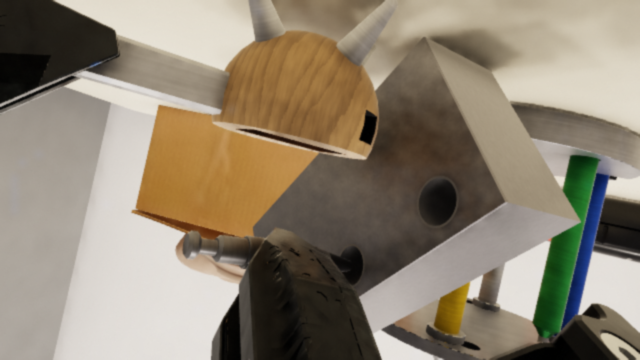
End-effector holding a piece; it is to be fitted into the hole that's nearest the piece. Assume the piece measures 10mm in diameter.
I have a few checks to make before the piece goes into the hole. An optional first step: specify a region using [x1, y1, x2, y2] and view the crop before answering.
[300, 200, 400, 300]
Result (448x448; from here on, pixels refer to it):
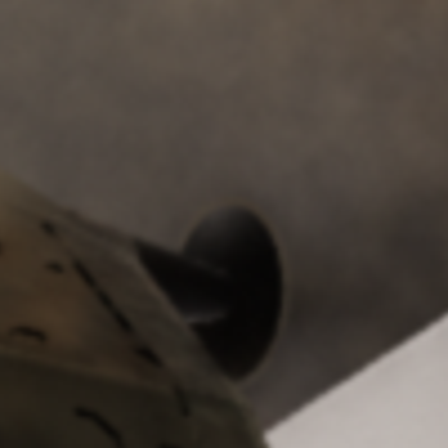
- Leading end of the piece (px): (219, 294)
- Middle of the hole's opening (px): (225, 294)
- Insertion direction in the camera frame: [0.82, 0.19, 0.53]
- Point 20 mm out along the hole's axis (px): (6, 272)
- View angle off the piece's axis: 54°

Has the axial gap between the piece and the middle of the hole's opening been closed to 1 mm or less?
Yes
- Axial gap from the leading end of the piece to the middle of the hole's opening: 0.2 mm
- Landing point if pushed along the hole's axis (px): (221, 294)
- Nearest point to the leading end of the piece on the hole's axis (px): (223, 294)

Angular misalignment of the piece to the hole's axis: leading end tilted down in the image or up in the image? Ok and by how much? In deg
Down, 1°
